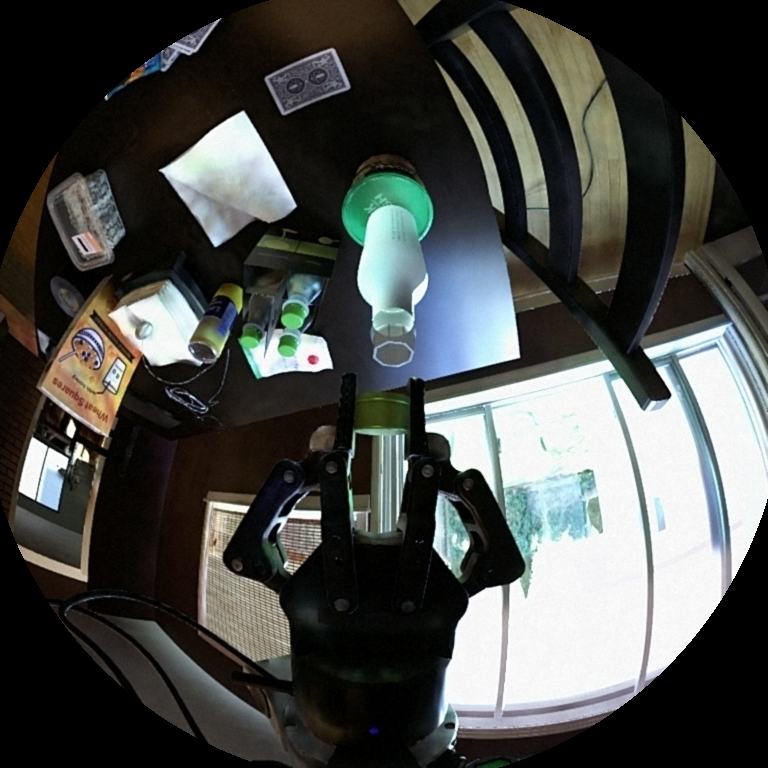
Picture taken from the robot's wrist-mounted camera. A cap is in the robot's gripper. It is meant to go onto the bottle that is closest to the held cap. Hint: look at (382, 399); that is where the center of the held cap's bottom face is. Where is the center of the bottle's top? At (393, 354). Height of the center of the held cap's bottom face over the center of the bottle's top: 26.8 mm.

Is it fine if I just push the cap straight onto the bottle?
Not yet. Tilt the cap's tail end 16.3° nearer to the camera, pivoting on its leading end. Move the cap 5 mm to the right. Then slide it straight on.

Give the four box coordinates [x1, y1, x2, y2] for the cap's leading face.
[353, 391, 411, 405]

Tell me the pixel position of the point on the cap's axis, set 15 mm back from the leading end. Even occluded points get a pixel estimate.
(381, 430)

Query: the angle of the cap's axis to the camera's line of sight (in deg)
76.6°

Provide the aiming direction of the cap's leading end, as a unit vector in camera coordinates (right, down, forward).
[0.03, -0.96, 0.28]

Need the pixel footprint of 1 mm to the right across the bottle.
1.9

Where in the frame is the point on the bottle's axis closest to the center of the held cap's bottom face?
(393, 398)

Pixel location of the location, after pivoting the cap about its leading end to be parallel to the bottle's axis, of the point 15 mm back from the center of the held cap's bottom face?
(381, 427)

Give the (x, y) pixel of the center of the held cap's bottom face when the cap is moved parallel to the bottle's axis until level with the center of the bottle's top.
(383, 355)
